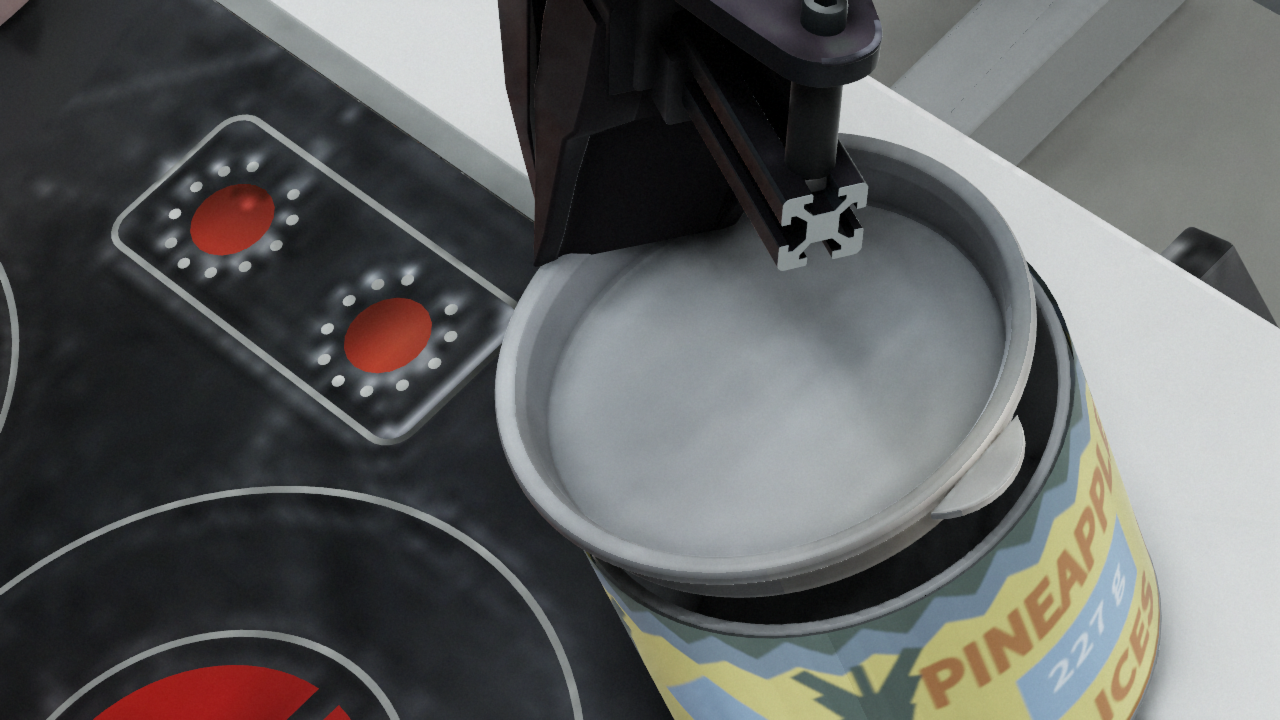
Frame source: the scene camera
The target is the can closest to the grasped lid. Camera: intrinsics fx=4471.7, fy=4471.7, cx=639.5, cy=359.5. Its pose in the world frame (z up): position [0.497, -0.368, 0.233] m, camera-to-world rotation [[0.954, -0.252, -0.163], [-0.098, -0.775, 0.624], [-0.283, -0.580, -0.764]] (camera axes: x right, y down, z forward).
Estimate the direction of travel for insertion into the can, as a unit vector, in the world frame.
[0.00, 0.00, -1.00]
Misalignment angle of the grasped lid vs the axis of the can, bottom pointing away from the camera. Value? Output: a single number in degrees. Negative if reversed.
-1
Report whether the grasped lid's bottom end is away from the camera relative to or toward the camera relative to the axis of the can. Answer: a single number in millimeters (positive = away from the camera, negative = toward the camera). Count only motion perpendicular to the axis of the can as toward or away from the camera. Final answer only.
+2
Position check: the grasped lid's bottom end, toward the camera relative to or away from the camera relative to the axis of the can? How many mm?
Away, 2 mm
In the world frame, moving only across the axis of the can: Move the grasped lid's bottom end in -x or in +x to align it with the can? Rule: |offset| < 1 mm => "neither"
+x
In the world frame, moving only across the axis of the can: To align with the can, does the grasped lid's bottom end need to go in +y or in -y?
-y
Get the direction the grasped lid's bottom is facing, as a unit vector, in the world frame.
[-0.02, -0.02, -1.00]
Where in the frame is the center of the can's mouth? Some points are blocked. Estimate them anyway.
(812, 411)
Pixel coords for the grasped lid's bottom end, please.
(779, 394)
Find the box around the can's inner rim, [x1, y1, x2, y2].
[574, 212, 1056, 623]
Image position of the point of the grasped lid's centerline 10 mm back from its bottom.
(759, 343)
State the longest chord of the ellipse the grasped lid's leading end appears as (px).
491 px
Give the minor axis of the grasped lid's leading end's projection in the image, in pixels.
377 px
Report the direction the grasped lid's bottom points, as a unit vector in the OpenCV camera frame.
[0.26, 0.60, 0.76]
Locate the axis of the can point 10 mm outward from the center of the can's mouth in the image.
(790, 362)
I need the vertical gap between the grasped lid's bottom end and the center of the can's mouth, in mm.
3 mm
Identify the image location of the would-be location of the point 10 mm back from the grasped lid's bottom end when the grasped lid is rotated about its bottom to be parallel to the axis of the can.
(757, 345)
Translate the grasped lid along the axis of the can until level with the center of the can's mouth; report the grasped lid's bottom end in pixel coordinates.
(785, 407)
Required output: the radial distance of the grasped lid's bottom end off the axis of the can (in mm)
4 mm
